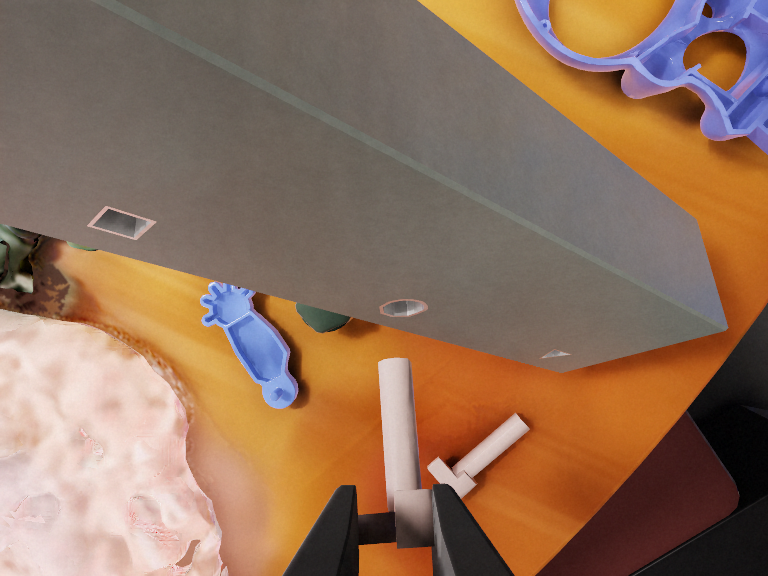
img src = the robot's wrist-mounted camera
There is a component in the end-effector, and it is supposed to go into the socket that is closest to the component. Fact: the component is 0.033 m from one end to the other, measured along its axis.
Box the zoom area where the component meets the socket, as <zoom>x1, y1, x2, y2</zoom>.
<zoom>240, 226, 590, 576</zoom>
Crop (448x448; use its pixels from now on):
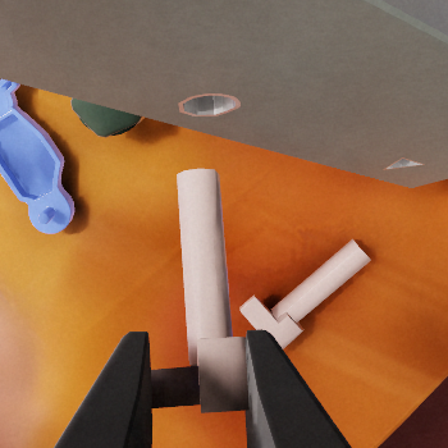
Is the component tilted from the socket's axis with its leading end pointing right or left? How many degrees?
Left, 1°
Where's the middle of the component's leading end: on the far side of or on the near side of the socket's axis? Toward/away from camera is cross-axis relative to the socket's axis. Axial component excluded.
Far side
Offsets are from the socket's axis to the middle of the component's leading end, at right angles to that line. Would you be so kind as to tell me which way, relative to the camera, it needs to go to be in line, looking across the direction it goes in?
Toward the camera
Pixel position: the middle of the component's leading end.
(197, 174)
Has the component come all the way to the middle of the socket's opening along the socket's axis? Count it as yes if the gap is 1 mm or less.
No
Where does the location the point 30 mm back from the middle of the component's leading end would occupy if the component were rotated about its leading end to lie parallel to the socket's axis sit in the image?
(210, 391)
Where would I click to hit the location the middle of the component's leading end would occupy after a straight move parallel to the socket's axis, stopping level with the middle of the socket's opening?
(194, 114)
